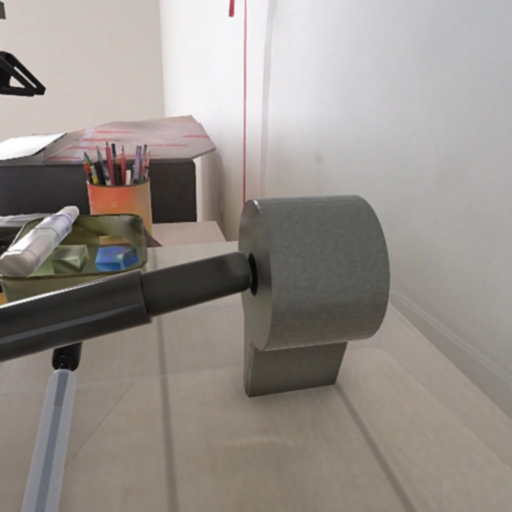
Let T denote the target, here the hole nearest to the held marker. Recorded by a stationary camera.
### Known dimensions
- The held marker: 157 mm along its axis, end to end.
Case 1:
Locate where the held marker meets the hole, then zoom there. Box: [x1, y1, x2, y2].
[80, 170, 300, 390]
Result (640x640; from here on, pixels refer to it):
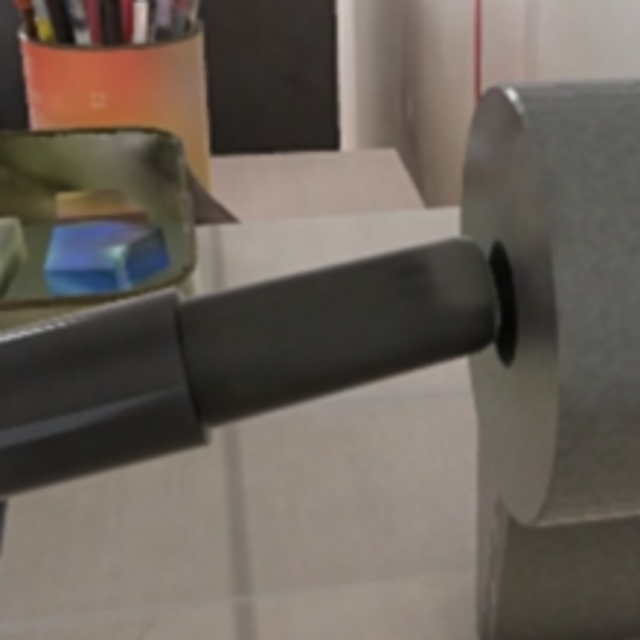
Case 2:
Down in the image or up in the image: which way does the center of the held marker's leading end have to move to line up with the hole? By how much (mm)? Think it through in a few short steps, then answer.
Leading end at [492, 286], hole at [501, 303]
Gap along the axis ≈ 1.5 mm
Pushed straight in, it lands at [506, 285]
Its miss has a component of 18.0 px up in the image
Scale that way ≈ 9.27 px/mm
Offset = 18.0 / 9.27 = 1.9 mm
Final answer: 1.9 mm down
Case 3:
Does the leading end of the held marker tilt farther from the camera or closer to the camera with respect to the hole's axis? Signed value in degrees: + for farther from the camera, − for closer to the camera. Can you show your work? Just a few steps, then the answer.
If it were straight, the held marker would be seen about 78° from end-on
It's seen about 82° from end-on
Its tail end leans 82 - 78 = 4° farther from the camera, so its leading end points closer to the camera
Final answer: -4
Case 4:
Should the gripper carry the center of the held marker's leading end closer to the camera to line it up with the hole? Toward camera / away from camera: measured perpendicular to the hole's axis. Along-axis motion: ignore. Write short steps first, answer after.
Leading end at [492, 286], hole at [501, 303]
Gap along the axis ≈ 1.5 mm
Pushed straight in, it lands at [506, 285]
Its miss has a component of 6.0 px closer to the camera
Scale that way ≈ 1.97 px/mm
Offset = 6.0 / 1.97 = 3.0 mm
Final answer: no
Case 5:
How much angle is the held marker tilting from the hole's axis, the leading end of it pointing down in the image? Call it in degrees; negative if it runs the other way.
-10
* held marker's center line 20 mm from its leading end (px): [308, 334]
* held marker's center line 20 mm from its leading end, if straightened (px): [303, 299]
